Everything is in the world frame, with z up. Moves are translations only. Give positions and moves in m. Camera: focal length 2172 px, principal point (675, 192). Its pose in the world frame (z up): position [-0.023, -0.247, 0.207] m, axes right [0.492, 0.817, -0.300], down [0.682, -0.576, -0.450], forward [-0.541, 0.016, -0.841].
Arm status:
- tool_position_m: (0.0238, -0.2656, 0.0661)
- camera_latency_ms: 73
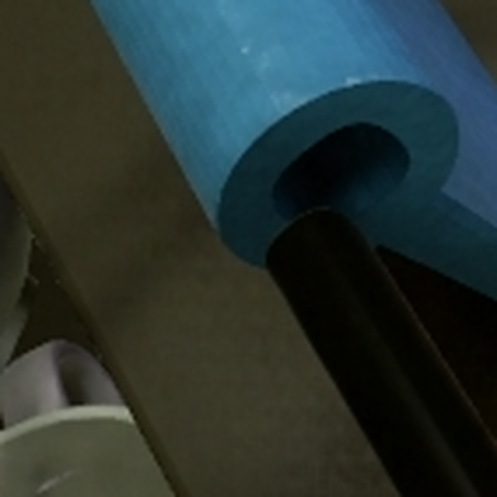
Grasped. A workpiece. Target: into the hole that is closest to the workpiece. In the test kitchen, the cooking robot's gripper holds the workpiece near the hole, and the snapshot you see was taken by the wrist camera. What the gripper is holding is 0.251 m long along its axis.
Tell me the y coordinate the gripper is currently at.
-0.2656 m
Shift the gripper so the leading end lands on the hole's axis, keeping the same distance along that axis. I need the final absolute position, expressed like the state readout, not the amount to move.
(0.0238, -0.2617, 0.0589)
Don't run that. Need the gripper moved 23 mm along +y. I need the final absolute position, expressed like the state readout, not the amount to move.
(0.0238, -0.2426, 0.0661)
